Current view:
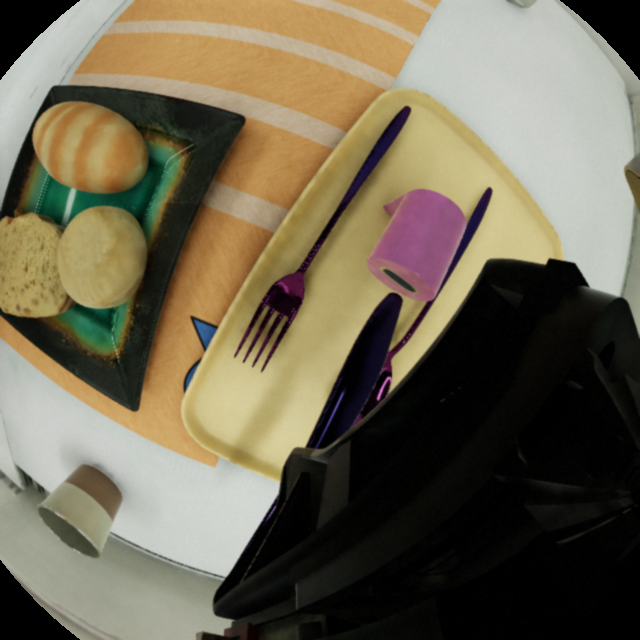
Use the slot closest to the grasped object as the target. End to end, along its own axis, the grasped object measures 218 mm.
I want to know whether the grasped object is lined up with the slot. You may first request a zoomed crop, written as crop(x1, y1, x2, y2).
crop(270, 270, 470, 470)
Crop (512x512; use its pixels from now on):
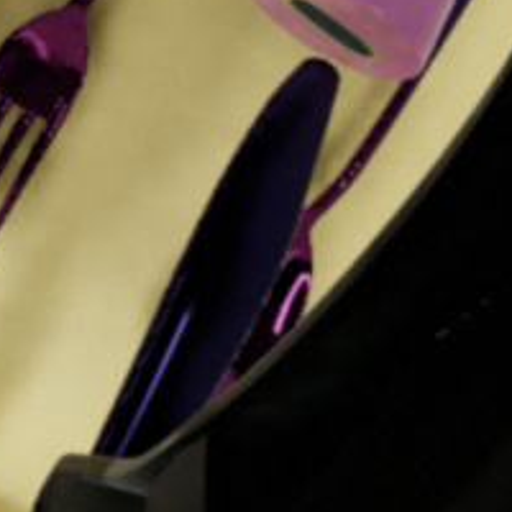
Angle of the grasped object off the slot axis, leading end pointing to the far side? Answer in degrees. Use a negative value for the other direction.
-2
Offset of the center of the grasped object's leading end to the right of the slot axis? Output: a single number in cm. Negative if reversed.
0.2
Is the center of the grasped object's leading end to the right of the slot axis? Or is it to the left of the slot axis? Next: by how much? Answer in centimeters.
0.2 cm right
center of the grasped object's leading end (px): [326, 60]
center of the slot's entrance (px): [332, 27]
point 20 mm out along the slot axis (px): [281, 119]
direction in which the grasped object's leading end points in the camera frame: [0.44, -0.89, 0.07]
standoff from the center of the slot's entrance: 0.7 cm
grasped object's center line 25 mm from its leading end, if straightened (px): [259, 180]
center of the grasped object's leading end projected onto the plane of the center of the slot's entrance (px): [343, 28]
